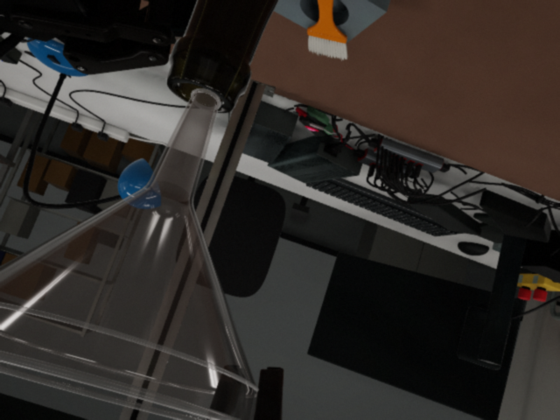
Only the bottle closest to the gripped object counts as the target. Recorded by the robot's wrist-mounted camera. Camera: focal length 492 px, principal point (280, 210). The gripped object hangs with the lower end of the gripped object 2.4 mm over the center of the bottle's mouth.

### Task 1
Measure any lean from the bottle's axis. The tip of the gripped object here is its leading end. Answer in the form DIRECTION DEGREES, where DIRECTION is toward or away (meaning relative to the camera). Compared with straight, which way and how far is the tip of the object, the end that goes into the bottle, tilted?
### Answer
away 16
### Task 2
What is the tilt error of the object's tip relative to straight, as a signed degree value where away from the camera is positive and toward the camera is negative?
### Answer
+16°
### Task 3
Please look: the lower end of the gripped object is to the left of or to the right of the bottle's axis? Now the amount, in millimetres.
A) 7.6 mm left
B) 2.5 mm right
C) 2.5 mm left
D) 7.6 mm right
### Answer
B
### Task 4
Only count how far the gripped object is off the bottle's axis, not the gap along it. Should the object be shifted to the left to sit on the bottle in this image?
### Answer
Yes
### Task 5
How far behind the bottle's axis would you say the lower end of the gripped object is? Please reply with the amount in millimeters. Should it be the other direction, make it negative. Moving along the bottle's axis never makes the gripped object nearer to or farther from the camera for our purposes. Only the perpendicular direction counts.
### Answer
-7.7
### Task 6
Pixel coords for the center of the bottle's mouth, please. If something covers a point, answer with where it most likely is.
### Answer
(200, 96)
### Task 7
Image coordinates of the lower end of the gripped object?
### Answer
(206, 98)
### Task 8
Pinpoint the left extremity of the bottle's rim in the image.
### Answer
(176, 86)
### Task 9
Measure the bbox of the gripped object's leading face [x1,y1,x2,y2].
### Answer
[191, 87, 221, 108]
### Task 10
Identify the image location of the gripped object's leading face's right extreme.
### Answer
(221, 104)
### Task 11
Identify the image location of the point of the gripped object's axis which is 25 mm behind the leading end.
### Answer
(186, 150)
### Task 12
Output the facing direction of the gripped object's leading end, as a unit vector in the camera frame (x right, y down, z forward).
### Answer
[0.23, -0.87, 0.44]
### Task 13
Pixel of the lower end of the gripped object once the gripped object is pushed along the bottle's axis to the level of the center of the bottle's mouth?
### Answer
(208, 92)
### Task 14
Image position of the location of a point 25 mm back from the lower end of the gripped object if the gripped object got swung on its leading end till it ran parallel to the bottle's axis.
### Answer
(184, 156)
